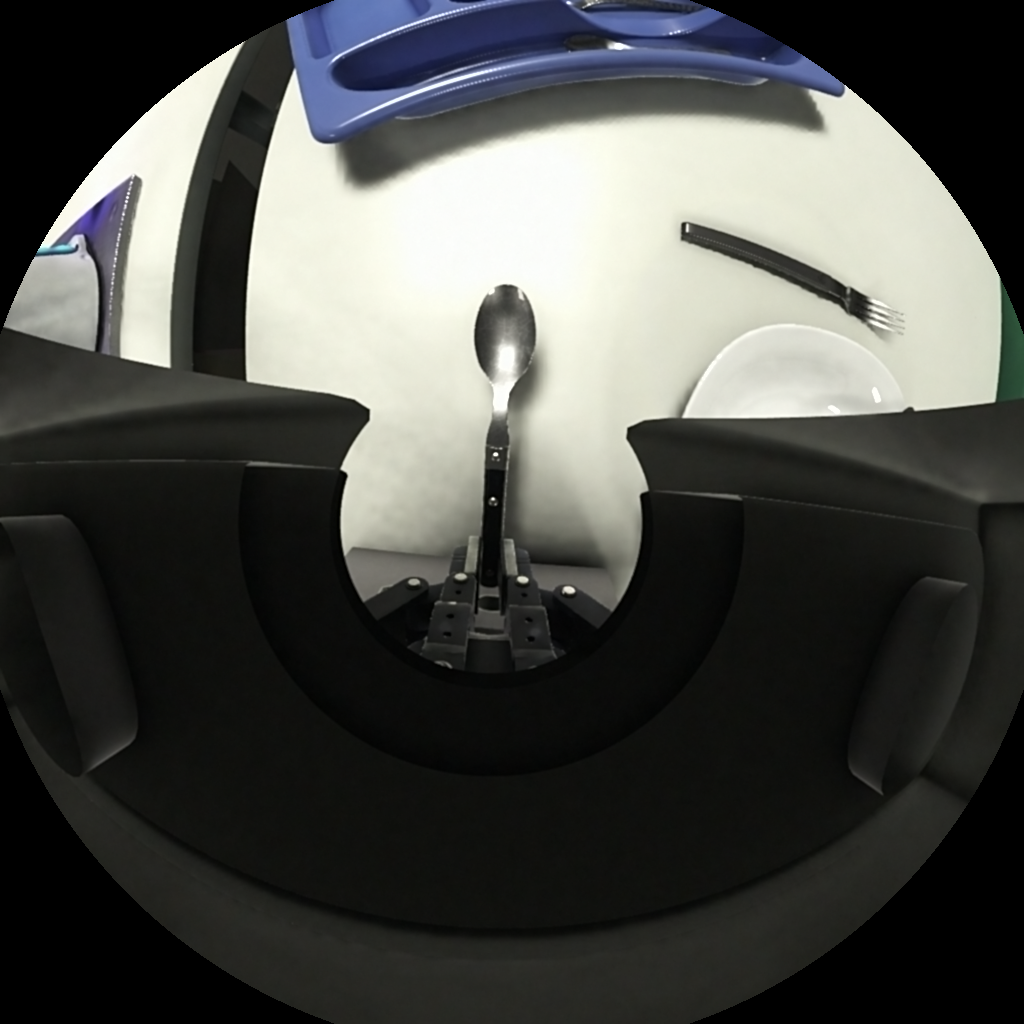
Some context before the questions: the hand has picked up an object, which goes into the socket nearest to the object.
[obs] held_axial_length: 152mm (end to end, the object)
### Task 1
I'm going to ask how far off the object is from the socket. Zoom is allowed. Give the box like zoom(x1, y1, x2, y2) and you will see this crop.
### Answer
zoom(410, 500, 550, 640)
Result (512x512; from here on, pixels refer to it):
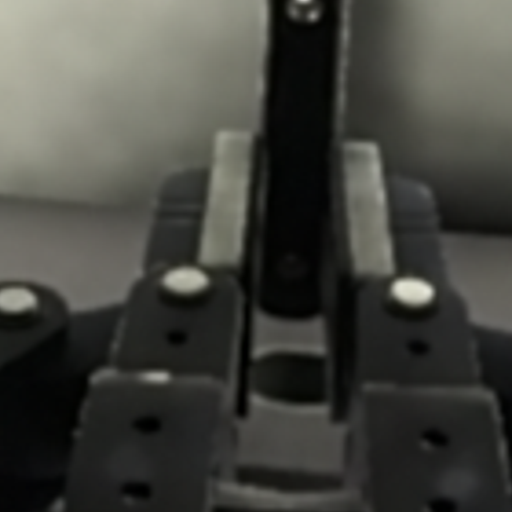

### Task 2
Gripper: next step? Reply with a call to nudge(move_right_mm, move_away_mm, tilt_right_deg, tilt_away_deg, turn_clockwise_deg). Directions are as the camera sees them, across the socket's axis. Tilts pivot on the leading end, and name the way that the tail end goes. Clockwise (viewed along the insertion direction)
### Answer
nudge(1.8, -2.2, 0, 0, 0)
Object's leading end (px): (290, 318)
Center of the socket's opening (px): (299, 378)
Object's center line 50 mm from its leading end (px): (306, 9)
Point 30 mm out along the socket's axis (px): (308, 210)
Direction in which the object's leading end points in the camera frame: [-0.07, 0.91, 0.40]
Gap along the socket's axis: 9 mm
